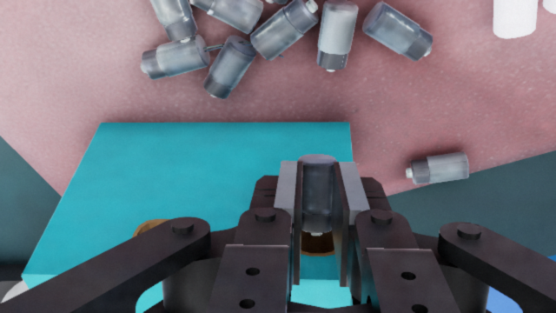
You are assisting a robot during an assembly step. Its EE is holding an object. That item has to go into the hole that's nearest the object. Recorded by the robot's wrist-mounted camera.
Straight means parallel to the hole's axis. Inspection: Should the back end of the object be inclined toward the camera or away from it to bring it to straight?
The back end should be inclined 22° toward the camera.
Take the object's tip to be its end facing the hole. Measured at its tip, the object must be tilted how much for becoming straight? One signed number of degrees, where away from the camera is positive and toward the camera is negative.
+22°
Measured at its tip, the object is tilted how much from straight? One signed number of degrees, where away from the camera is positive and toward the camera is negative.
-22°
